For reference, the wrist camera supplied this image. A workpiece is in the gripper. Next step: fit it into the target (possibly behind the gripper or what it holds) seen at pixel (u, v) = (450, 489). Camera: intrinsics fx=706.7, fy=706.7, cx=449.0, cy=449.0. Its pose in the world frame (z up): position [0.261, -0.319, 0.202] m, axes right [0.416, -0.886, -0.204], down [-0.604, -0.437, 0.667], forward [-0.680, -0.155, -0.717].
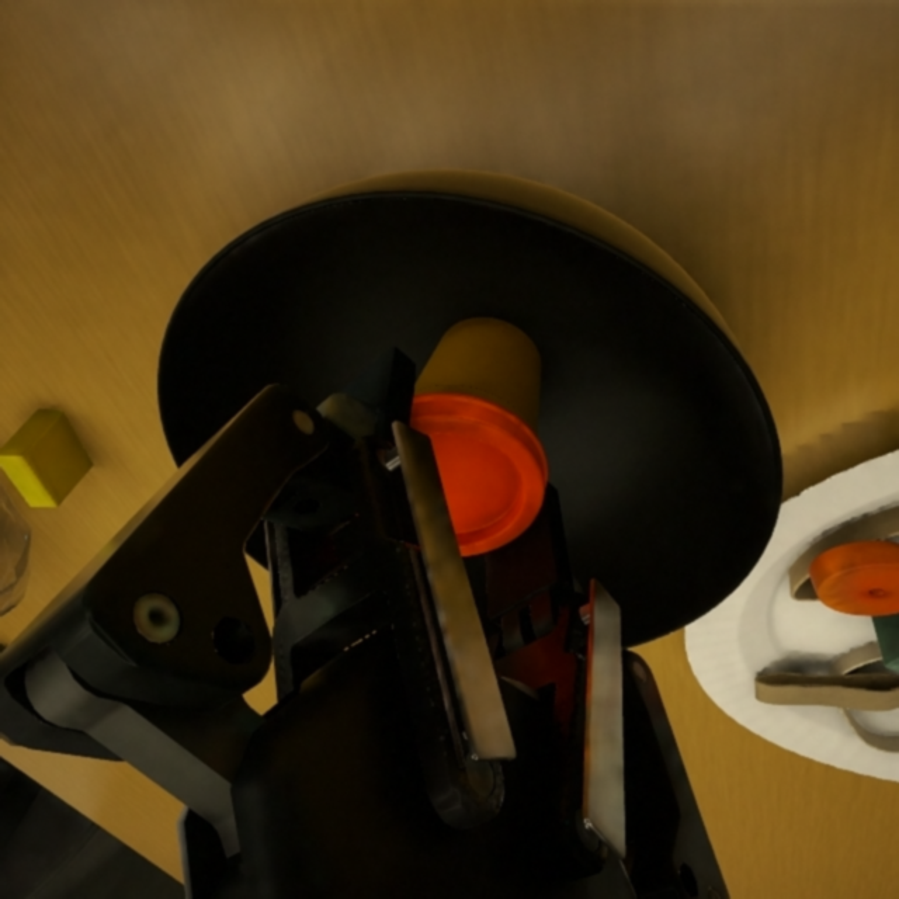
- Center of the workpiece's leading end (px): (444, 472)
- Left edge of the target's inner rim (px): (164, 405)
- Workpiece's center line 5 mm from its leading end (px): (444, 487)
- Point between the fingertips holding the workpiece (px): (449, 433)
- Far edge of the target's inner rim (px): (405, 640)
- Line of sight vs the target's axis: 47°
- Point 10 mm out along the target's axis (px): (443, 515)
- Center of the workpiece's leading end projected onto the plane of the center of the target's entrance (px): (454, 441)
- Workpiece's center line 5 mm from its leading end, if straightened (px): (440, 486)
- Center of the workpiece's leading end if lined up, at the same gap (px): (441, 520)

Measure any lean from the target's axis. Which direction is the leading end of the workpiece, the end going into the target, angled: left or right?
left

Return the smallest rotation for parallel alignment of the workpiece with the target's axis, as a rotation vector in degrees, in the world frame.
[-10, -4, 0]

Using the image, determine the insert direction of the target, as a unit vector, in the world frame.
[0.00, 0.00, -1.00]

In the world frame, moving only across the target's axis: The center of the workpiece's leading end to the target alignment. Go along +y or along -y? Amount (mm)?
-y, 7.0 mm

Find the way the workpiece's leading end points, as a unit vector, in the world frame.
[-0.08, 0.18, -0.98]

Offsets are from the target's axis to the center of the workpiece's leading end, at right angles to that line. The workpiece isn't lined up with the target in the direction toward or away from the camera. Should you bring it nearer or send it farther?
Farther

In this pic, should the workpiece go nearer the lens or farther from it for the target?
Farther
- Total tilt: 11°
